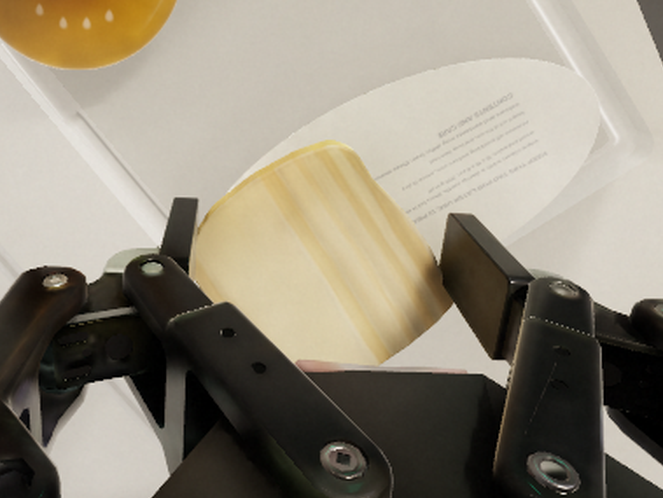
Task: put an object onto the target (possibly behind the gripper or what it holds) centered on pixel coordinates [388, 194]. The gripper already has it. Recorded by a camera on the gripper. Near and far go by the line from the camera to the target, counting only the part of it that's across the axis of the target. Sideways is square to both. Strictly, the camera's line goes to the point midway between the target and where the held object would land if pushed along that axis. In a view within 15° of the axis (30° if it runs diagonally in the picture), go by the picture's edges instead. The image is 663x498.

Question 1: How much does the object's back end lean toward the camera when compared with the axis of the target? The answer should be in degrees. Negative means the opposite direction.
1

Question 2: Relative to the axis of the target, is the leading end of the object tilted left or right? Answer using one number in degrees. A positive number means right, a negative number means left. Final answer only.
-5

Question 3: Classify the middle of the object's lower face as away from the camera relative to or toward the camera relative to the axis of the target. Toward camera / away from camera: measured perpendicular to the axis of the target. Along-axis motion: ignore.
Away

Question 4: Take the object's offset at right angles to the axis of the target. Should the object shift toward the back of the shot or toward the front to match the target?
Toward the front

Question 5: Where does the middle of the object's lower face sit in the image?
[314, 264]

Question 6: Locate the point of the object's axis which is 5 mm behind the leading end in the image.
[316, 271]

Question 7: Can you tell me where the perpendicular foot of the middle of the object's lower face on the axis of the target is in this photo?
[408, 227]

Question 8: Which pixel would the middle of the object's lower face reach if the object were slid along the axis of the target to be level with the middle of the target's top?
[308, 227]
